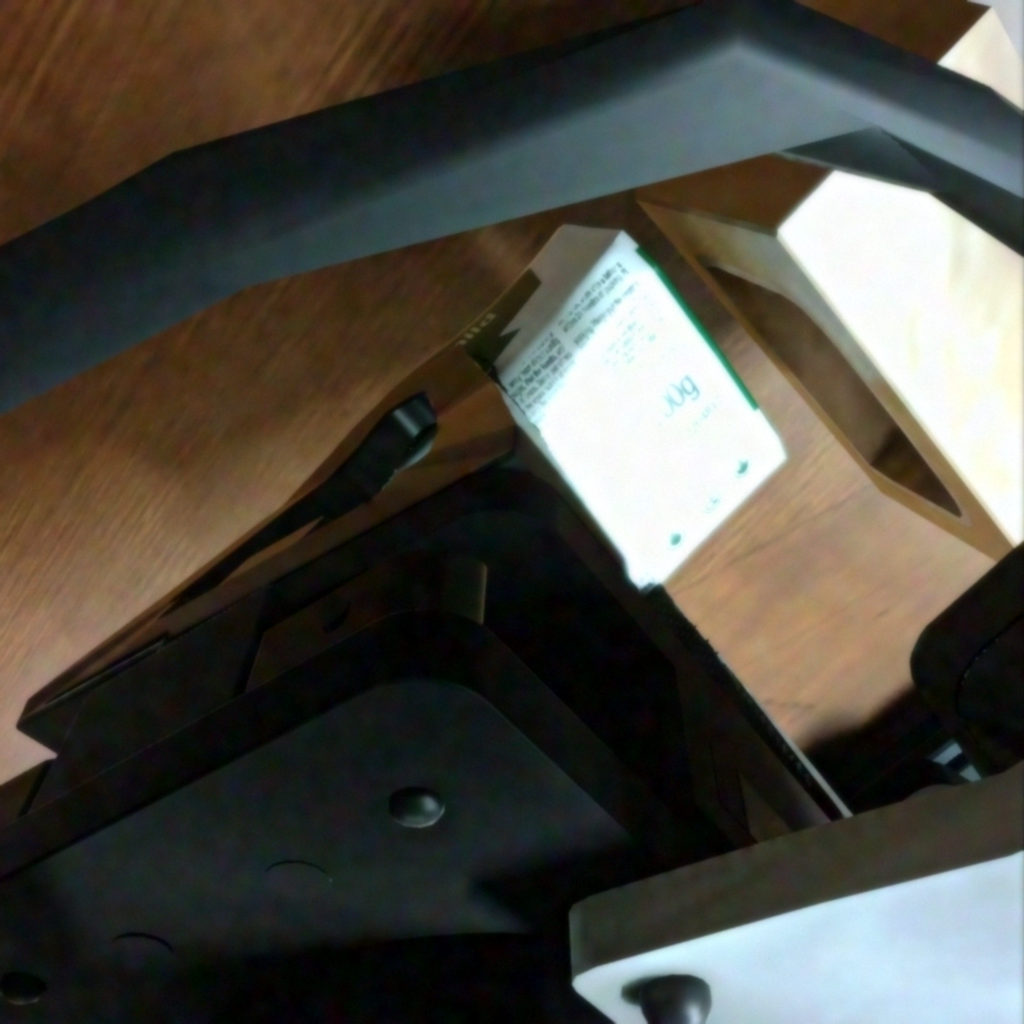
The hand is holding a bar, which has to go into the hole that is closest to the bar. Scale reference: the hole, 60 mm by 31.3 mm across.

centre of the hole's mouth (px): [841, 397]
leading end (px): [685, 342]
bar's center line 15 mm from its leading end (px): [627, 400]
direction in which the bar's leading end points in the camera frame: [0.71, -0.71, 0.04]

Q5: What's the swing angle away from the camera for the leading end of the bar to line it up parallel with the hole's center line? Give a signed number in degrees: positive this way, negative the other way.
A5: -8

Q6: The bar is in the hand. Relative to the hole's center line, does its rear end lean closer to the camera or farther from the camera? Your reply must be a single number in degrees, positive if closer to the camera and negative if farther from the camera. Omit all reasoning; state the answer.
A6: +8

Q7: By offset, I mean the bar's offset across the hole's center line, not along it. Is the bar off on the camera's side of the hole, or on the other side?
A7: the other side

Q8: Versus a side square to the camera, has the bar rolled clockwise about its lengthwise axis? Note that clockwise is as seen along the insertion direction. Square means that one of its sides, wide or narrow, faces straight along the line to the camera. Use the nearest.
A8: yes
